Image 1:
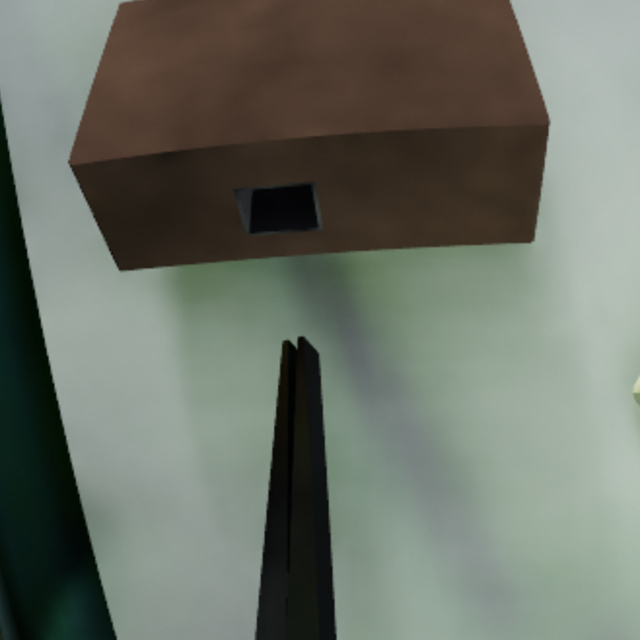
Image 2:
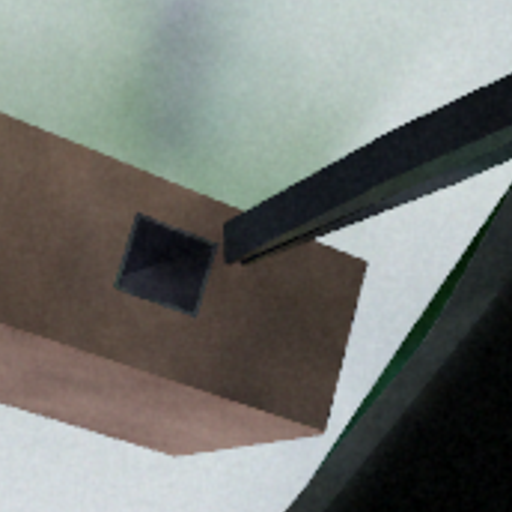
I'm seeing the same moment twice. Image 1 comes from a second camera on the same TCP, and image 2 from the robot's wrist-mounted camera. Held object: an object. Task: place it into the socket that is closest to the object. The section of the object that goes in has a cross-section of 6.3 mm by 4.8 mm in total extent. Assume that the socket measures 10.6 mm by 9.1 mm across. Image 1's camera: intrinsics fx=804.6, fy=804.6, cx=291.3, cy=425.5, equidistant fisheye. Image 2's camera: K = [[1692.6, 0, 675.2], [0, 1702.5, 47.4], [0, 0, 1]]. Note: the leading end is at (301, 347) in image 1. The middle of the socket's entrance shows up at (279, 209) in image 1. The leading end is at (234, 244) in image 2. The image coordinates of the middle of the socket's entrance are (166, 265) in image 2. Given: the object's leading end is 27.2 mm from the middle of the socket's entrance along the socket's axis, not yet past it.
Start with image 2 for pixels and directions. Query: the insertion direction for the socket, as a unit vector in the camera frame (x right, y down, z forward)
[-0.66, 0.24, 0.71]

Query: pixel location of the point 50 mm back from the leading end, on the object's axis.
(506, 119)

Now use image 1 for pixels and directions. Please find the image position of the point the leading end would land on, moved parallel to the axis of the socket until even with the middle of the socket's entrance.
(303, 192)

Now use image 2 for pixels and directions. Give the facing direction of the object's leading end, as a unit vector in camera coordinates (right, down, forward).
[-0.68, 0.31, 0.66]

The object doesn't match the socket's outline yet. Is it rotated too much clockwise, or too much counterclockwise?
It's rotated too much counterclockwise.

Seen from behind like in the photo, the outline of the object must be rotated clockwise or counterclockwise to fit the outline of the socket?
clockwise

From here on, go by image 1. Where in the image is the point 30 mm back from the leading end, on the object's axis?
(297, 589)

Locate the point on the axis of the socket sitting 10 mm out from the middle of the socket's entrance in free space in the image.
(277, 260)

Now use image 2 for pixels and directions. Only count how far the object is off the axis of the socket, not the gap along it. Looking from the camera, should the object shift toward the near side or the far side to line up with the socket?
Far side

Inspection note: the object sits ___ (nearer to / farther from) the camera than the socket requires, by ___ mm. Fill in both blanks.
Nearer to, 5.2 mm

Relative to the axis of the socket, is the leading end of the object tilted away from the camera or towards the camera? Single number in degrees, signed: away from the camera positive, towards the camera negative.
-4

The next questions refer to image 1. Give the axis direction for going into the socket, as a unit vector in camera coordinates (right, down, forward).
[0.02, -0.87, 0.49]

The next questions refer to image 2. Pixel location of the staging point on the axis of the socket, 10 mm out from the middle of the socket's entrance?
(203, 253)

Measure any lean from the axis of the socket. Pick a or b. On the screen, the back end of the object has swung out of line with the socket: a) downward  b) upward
b

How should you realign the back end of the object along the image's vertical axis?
Tilt it down

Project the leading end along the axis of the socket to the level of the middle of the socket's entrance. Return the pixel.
(130, 278)

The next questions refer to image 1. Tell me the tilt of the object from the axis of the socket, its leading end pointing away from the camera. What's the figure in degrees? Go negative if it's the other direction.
-5

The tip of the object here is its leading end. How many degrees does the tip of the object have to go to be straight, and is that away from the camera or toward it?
5°, away from the camera
